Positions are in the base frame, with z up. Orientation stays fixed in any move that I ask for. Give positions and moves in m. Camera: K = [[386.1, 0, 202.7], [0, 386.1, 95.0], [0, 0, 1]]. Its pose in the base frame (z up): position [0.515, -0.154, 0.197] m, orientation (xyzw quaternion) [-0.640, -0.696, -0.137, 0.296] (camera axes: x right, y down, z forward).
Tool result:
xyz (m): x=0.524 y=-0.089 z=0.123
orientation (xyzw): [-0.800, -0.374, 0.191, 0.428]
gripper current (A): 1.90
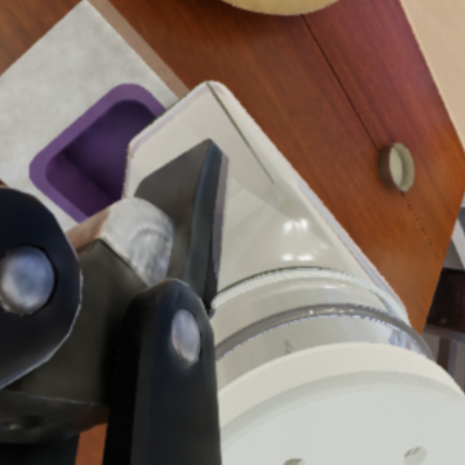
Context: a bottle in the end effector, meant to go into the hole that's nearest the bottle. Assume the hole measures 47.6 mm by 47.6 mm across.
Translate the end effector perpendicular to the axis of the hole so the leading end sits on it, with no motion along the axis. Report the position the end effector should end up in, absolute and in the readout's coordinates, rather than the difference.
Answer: x=0.534 y=-0.110 z=0.104

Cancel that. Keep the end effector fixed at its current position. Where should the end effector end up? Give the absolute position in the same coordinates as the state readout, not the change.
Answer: x=0.524 y=-0.089 z=0.123
